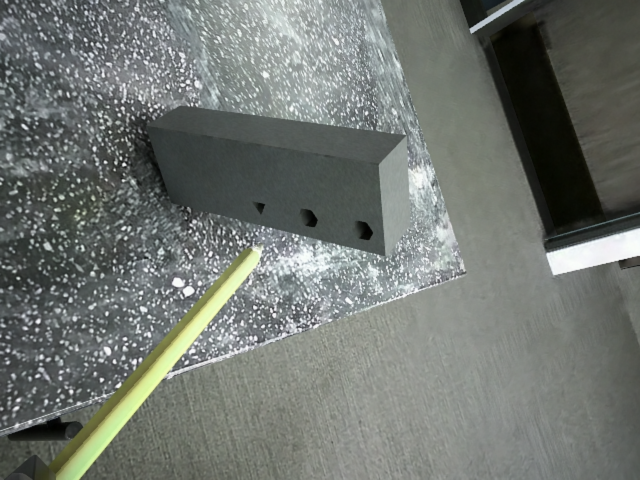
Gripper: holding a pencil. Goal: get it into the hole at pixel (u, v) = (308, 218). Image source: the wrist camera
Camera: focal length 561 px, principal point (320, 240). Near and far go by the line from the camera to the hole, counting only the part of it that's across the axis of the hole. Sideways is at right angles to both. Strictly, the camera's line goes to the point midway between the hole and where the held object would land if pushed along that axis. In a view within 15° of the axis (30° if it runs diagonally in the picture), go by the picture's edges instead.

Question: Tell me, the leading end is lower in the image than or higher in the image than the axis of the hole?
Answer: Higher
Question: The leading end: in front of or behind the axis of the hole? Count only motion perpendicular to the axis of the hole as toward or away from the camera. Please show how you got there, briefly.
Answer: Leading end at (261, 244), hole at (308, 218)
Gap along the axis ≈ 22.3 mm
Pushed straight in, it lands at (289, 217)
Its miss has a component of 12.5 px away from the viewer
Scale that way ≈ 1.46 px/mm
Offset = 12.5 / 1.46 = 8.6 mm
Answer: Behind
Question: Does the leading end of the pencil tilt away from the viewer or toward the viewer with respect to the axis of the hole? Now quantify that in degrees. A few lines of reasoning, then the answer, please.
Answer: If it were straight, the pencil would be seen about 53° from end-on
It's seen about 38° from end-on
Its back end leans 53 - 38 = 15° toward the viewer, so its leading end points away from the viewer
Answer: Away, 15°
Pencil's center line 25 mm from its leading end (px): (235, 274)
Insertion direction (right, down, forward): [0.51, -0.55, 0.66]
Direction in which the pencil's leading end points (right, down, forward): [0.32, -0.46, 0.83]
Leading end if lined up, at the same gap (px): (280, 246)
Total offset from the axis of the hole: 10.5 mm
